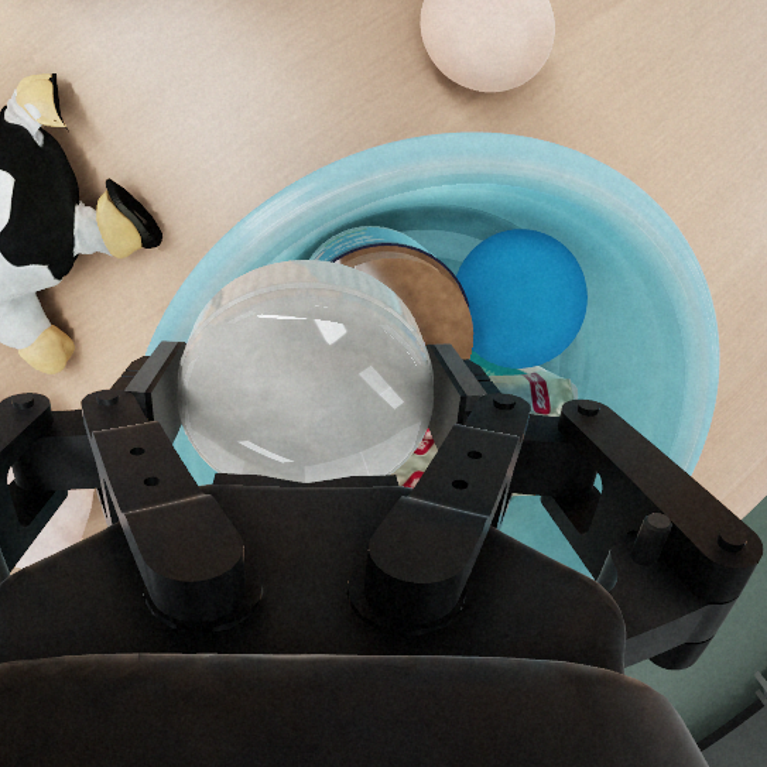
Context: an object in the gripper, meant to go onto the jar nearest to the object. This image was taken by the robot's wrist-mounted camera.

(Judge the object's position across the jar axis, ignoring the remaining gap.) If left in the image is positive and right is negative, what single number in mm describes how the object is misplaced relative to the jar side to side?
+27.6 mm
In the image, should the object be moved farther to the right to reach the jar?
Yes
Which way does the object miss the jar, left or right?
left
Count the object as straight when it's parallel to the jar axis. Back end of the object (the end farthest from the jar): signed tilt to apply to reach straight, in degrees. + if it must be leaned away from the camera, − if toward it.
-11°
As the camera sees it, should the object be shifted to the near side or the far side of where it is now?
the far side
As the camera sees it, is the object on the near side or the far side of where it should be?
the near side
